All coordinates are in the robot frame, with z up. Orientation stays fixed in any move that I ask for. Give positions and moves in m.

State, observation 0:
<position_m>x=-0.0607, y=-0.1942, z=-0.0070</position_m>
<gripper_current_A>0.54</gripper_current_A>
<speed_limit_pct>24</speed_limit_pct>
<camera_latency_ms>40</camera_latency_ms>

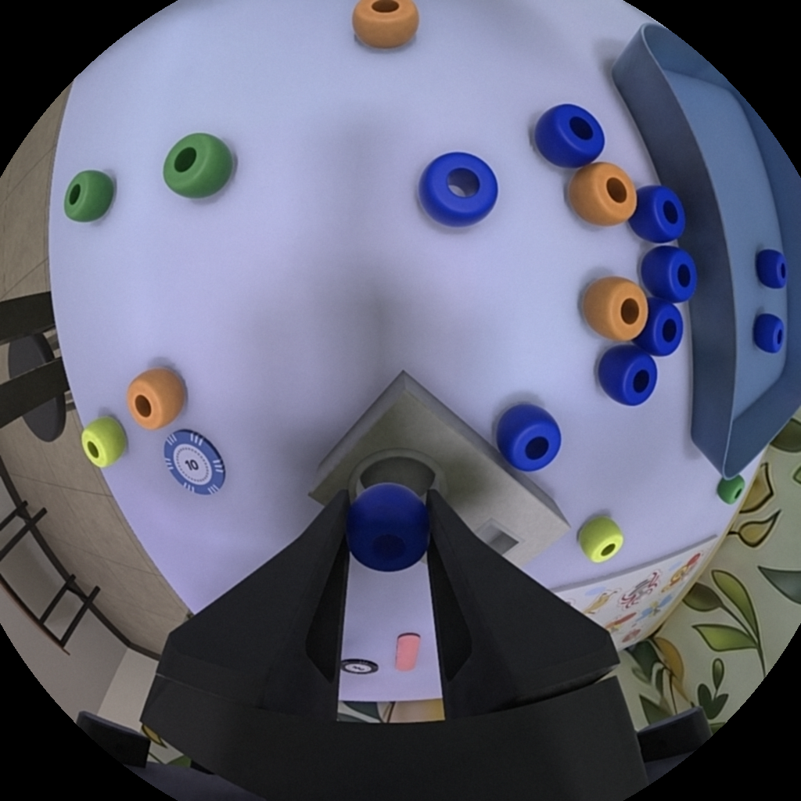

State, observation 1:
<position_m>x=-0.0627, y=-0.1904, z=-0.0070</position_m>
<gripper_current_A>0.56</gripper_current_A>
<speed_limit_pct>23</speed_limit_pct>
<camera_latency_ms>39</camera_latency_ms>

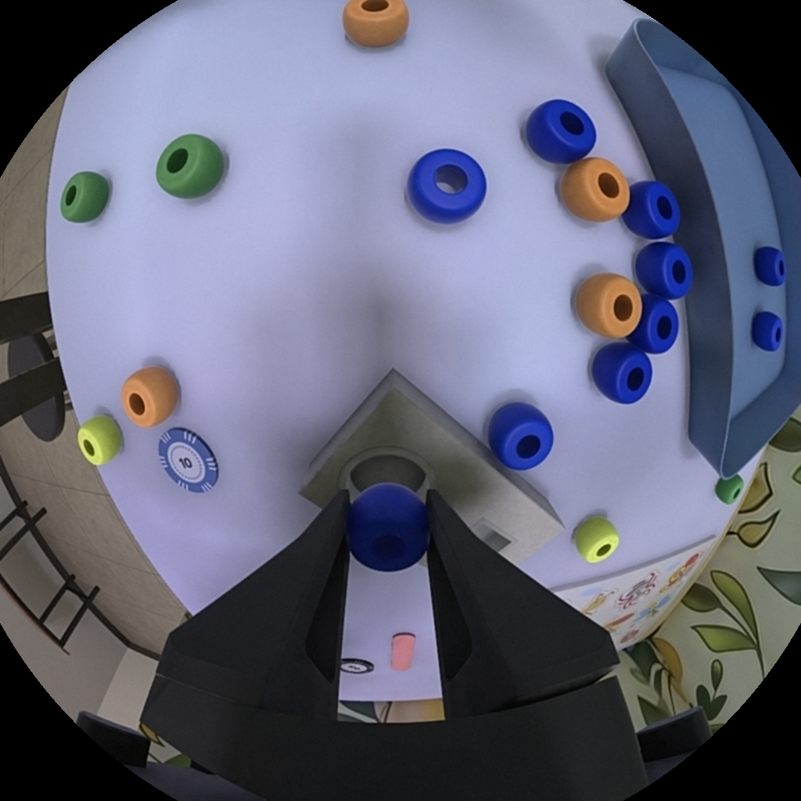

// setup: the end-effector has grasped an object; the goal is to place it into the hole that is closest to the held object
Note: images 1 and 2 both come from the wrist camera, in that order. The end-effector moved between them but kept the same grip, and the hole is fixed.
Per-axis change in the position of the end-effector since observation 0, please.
x=-0.0020, y=0.0038, z=0.0000

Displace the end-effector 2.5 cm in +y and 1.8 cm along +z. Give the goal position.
x=-0.0627, y=-0.1654, z=0.0110

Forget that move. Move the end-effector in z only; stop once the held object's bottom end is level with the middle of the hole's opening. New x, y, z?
x=-0.0627, y=-0.1904, z=-0.0194
